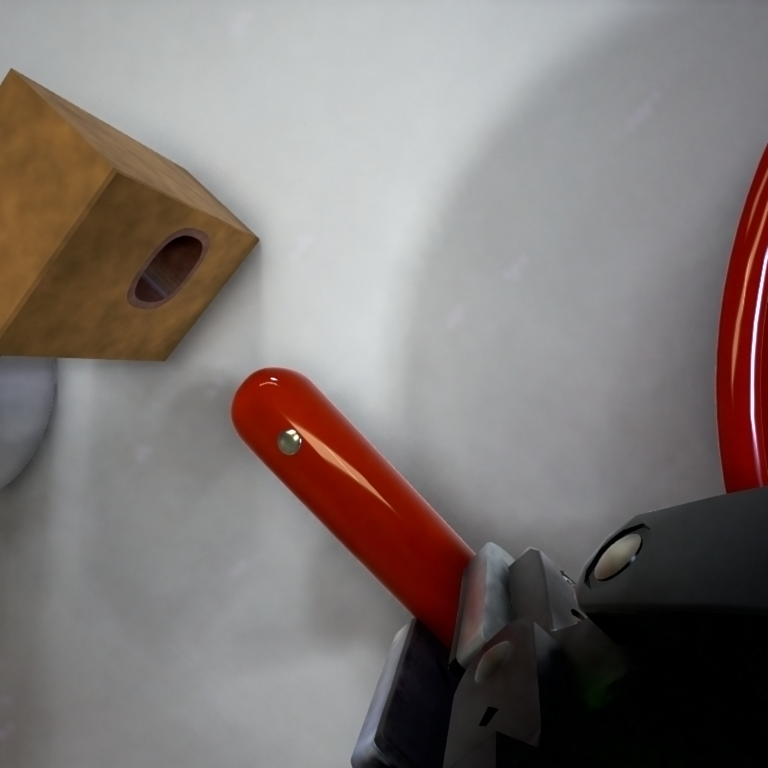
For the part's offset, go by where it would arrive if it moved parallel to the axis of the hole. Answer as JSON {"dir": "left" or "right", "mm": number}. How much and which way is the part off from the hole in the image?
{"dir": "left", "mm": 4.8}
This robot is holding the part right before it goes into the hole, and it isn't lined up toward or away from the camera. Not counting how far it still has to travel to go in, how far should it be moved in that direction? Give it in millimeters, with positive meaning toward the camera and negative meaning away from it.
-6.7 mm
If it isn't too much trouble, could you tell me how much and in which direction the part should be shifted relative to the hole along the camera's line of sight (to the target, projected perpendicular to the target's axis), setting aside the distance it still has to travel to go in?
6.7 mm away from the camera
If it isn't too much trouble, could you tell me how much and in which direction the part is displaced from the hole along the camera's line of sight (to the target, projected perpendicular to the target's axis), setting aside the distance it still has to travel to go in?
6.7 mm toward the camera
